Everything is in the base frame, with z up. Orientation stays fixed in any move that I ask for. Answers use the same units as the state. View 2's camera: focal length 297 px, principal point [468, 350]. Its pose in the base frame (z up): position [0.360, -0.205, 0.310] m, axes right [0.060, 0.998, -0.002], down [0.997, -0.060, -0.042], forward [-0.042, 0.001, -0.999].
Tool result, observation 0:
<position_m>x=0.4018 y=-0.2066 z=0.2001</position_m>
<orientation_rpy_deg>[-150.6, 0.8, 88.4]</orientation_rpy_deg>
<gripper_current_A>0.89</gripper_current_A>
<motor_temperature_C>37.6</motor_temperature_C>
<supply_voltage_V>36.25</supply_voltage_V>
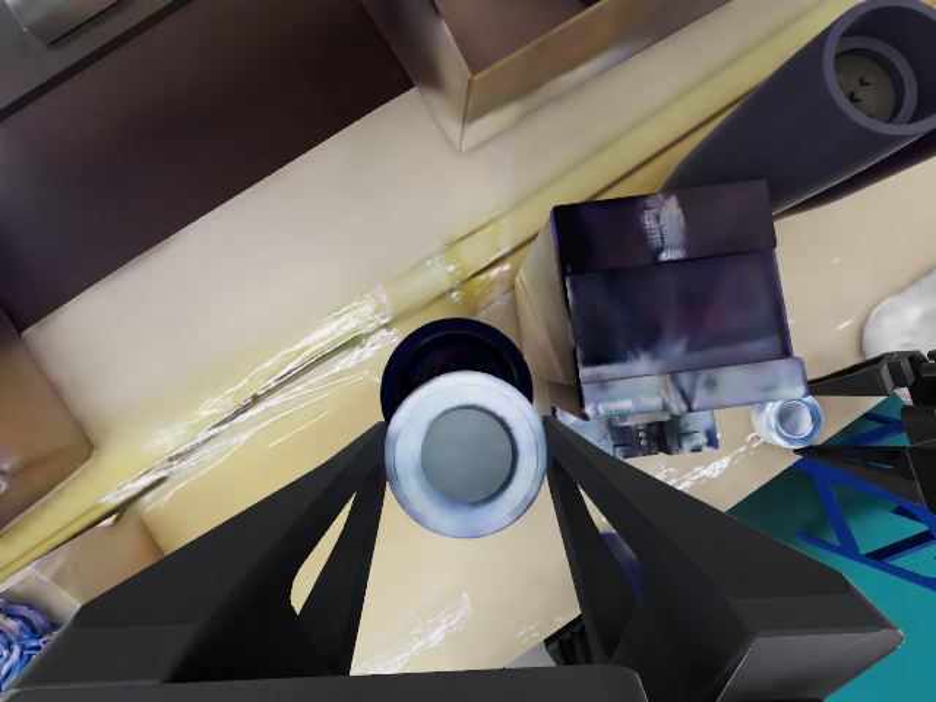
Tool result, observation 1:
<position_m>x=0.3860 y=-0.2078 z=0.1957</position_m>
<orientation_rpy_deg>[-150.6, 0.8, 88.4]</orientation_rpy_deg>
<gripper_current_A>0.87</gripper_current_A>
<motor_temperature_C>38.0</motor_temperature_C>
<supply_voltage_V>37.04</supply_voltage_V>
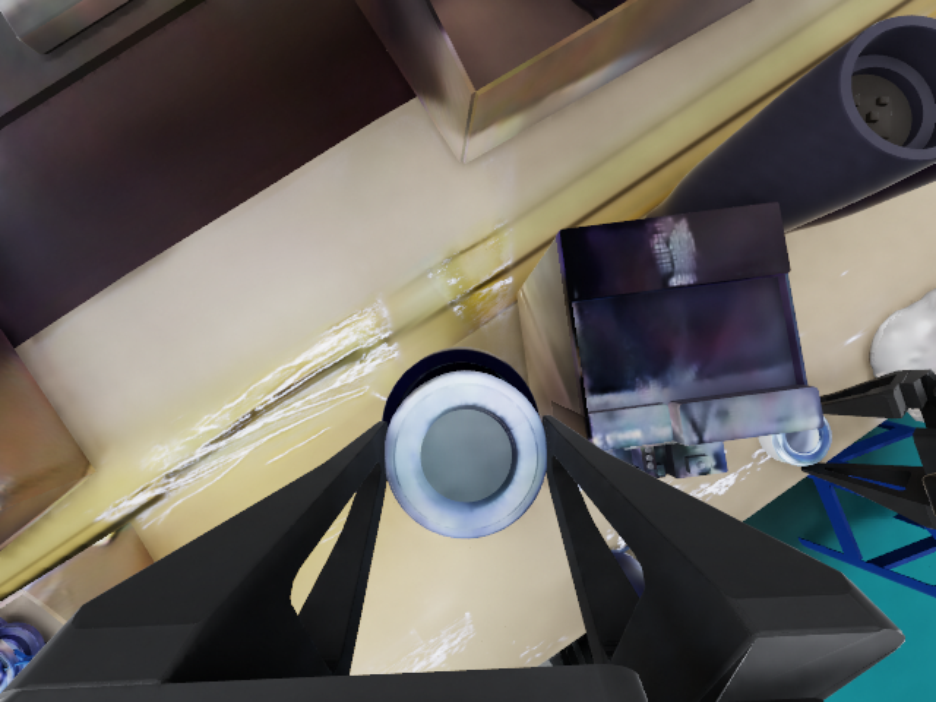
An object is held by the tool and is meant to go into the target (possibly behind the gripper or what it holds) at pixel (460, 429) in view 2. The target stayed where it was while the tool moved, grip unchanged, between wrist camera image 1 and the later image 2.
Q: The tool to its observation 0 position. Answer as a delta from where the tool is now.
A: x=0.0158 y=0.0012 z=0.0044
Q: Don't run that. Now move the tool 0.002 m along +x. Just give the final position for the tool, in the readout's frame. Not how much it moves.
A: x=0.3880 y=-0.2078 z=0.1957
